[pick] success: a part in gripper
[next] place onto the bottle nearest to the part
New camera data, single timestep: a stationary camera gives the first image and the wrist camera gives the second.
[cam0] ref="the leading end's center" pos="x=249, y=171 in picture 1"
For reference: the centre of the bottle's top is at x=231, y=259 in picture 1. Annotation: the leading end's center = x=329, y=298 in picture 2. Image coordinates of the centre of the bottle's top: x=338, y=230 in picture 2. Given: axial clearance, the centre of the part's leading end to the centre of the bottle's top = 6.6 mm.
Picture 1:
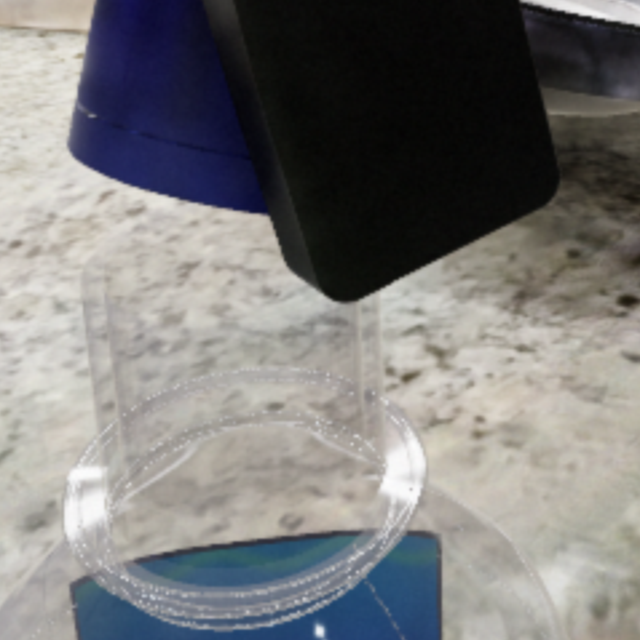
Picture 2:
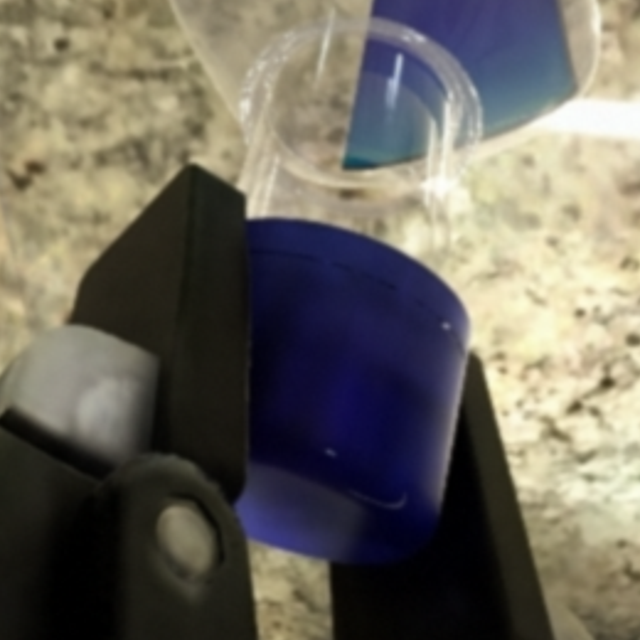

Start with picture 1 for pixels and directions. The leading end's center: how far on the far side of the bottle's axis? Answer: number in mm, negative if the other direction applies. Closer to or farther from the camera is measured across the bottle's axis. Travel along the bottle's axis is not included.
+3
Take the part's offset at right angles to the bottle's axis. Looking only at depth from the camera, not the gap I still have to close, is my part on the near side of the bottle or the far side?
It's on the far side.
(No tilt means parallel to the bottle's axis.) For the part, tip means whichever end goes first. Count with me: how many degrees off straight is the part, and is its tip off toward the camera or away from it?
10.7 degrees, toward the camera.
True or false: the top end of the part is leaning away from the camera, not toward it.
True
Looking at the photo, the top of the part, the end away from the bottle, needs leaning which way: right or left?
left
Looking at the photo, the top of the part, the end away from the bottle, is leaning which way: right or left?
right
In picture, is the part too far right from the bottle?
Yes
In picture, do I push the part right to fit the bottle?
No
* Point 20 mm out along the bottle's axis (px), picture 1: x=214, y=36
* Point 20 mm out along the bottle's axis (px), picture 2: x=313, y=375
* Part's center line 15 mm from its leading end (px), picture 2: x=291, y=435
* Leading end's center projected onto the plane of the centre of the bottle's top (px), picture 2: x=336, y=254
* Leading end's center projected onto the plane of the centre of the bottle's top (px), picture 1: x=253, y=240
